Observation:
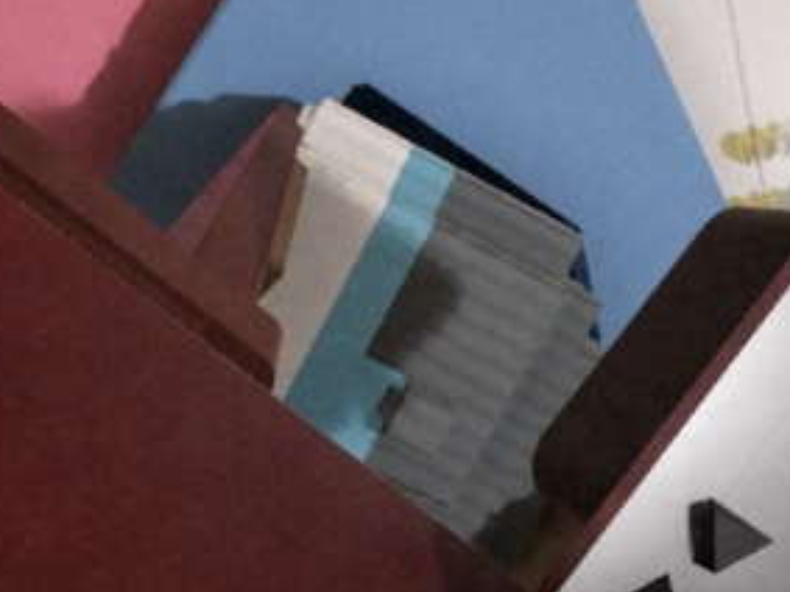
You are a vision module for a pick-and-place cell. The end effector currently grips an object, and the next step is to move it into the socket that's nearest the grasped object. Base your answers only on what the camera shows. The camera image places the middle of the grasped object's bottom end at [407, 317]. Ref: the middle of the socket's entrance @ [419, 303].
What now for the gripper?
Turn the object 6 deg clockwise, as seen from its tail end. Move the object 2 mm right and 1 mm up in the image. Then guide it straight in.

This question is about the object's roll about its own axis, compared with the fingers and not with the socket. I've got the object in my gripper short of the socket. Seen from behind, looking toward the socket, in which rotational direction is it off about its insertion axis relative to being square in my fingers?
Counter-clockwise

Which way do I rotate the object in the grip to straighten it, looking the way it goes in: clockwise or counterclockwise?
clockwise

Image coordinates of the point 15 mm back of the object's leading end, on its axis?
[410, 340]

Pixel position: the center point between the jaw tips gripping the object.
[410, 331]

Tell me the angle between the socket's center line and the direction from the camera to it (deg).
9

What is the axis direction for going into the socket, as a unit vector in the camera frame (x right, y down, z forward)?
[-0.05, -0.17, 0.99]

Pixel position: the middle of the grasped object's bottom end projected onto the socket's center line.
[421, 313]

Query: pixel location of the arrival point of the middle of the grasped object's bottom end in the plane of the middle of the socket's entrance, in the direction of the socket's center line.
[406, 307]

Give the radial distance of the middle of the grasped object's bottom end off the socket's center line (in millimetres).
2
